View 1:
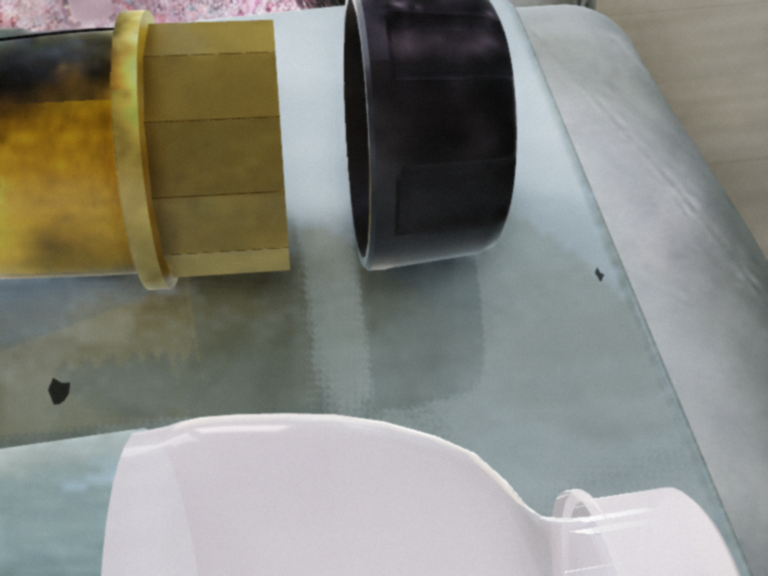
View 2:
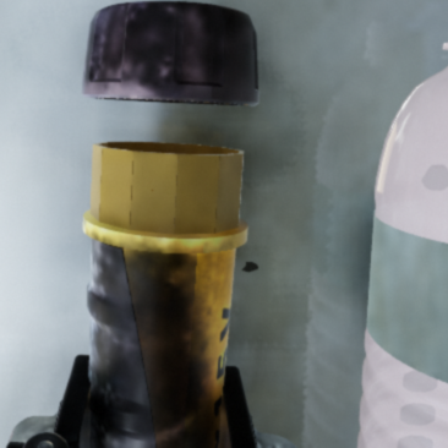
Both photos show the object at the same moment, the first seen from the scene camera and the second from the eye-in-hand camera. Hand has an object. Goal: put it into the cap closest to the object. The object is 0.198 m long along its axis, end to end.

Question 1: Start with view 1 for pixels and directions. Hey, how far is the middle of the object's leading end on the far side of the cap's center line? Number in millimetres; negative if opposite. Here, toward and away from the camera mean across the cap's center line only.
1
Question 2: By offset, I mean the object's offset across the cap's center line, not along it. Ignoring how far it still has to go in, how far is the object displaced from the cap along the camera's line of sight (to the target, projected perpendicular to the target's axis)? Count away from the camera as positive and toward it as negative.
+1 mm
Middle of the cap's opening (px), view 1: (355, 132)
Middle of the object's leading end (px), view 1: (281, 147)
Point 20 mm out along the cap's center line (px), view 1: (247, 137)
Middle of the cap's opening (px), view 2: (169, 101)
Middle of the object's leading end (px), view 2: (168, 147)
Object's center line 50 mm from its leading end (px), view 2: (160, 306)
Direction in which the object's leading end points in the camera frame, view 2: [0.05, -0.99, -0.09]
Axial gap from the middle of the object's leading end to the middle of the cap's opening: 14 mm
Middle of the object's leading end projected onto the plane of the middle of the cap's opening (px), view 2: (171, 101)
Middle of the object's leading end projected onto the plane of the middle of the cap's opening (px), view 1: (355, 143)
